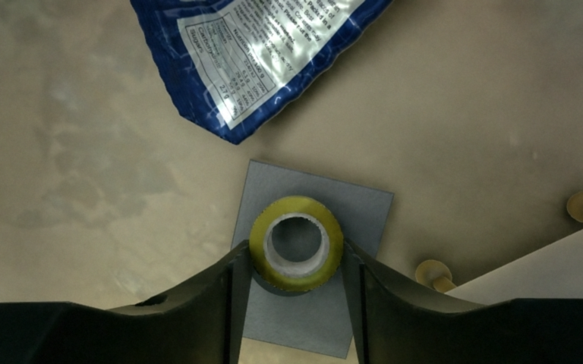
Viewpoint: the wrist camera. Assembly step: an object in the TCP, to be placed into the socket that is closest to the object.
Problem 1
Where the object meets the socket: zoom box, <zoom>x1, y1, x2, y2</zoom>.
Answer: <zoom>170, 140, 390, 360</zoom>
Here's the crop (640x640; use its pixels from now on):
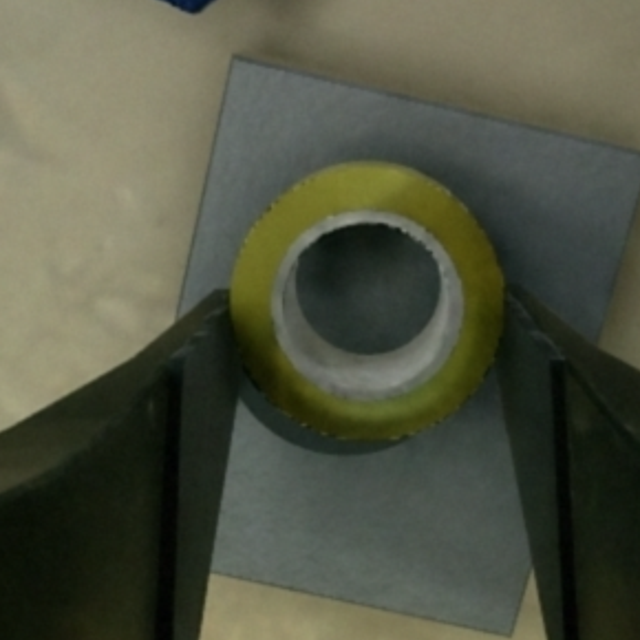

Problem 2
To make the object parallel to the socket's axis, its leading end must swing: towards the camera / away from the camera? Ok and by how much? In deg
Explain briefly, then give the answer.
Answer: If it were straight, the object would be seen about 20° from end-on
It's seen about 13° from end-on
Its tail end leans 20 - 13 = 7° towards the camera, so its leading end points away from the camera
So: 7° towards

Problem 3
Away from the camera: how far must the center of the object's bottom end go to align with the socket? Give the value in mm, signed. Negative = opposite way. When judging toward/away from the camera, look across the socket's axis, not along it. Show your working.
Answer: Leading end at [367, 282], socket at [345, 340]
Gap along the axis ≈ 10.8 mm
Pushed straight in, it lands at [366, 265]
Its miss has a component of 75.4 px towards the camera
Scale that way ≈ 4.48 px/mm
Offset = 75.4 / 4.48 = 16.8 mm
So: 16.8
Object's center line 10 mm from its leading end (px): [367, 295]
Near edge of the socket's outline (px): [344, 220]
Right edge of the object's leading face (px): [490, 282]
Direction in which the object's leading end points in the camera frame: [0.03, -0.02, 1.00]
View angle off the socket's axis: 24°
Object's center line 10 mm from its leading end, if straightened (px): [368, 301]
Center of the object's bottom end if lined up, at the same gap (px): [345, 363]
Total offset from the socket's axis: 17.5 mm
